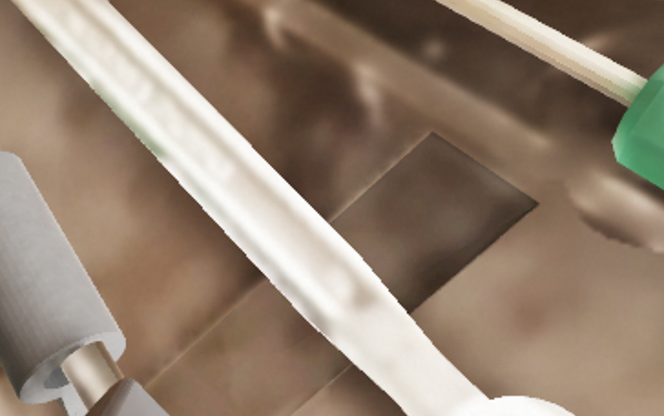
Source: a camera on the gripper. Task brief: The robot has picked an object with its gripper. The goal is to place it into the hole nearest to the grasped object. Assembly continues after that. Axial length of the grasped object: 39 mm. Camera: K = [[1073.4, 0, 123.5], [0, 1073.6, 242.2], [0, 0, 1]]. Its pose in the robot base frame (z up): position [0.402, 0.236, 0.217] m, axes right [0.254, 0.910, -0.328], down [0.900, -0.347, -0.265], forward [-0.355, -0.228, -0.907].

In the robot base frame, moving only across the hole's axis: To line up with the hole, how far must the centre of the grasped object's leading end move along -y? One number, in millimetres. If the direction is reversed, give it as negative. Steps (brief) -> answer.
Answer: Move right ≈ -2.5 mm, along [-0.25, 0.94, -0.24]
Move farther from the camera ≈ 12.6 mm, along [0.06, -0.23, -0.97]
y: -2.5 × 0.94 + 12.6 × -0.23 = -5.2 mm
=> 5.2
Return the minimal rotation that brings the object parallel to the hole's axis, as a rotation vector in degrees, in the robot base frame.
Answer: [1, -4, -1]
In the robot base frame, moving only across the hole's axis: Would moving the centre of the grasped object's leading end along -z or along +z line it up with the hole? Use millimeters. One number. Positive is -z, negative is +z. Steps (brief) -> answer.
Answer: Move right ≈ -2.5 mm, along [-0.25, 0.94, -0.24]
Move farther from the camera ≈ 12.6 mm, along [0.06, -0.23, -0.97]
z: -2.5 × -0.24 + 12.6 × -0.97 = -11.6 mm
=> 11.6
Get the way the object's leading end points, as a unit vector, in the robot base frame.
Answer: [-0.96, -0.27, 0.07]
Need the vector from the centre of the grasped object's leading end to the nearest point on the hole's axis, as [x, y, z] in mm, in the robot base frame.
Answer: [1.4, -5.3, -11.7]
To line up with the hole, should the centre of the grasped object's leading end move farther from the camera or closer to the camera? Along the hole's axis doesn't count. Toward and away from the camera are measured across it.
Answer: Farther
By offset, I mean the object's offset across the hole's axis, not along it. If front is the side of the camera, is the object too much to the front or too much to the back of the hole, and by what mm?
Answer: Too much to the front, 12.6 mm.
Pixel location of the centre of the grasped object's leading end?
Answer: (81, 355)
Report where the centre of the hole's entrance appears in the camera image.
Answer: (73, 370)
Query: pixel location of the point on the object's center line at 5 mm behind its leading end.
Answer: (97, 380)
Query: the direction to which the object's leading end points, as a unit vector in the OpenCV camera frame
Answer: [-0.51, -0.79, 0.34]
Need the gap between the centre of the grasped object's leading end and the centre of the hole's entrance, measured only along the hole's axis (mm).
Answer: 2.8
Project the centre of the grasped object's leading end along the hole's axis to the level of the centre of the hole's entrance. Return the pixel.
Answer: (73, 340)
